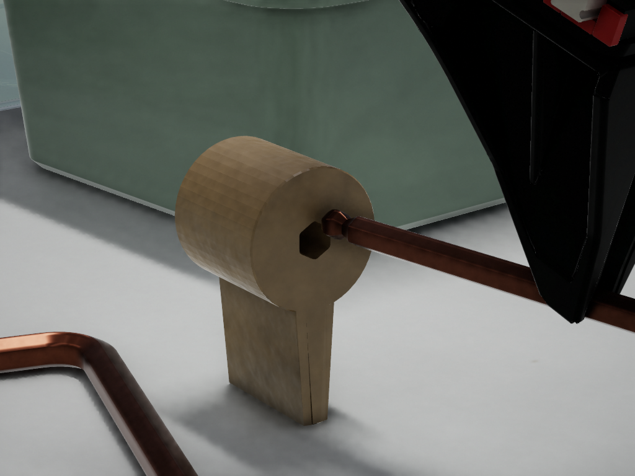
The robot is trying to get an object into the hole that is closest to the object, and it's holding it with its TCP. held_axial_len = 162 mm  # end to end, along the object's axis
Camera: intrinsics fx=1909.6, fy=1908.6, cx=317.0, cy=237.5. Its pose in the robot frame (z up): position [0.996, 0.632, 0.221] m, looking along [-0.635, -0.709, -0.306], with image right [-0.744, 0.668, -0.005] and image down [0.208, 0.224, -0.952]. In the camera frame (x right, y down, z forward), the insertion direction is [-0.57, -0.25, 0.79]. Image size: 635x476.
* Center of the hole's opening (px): (314, 240)
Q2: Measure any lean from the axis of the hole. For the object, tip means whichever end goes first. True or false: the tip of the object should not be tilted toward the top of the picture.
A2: False
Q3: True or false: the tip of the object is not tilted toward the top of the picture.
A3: True
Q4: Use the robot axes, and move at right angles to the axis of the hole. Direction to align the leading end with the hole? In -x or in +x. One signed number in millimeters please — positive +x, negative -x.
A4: 2.4
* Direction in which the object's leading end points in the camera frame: [-0.67, -0.21, 0.71]
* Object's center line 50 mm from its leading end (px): (455, 261)
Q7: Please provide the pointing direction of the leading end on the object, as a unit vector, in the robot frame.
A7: [0.00, -1.00, -0.01]
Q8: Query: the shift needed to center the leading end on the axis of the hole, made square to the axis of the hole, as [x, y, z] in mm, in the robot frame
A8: [2.4, -0.3, -5.8]
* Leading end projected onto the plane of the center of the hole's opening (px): (322, 219)
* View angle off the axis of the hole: 38 degrees
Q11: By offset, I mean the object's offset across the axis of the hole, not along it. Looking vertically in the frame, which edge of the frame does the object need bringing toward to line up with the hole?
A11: The bottom edge
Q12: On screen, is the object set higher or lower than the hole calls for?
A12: higher
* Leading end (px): (327, 221)
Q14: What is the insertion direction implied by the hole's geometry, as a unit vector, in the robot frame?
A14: [-0.13, -0.99, 0.00]
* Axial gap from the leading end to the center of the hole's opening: 2.5 mm
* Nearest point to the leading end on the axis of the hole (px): (320, 242)
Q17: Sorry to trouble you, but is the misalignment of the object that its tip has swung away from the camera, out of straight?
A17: No
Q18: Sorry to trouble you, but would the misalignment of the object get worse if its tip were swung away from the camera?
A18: No
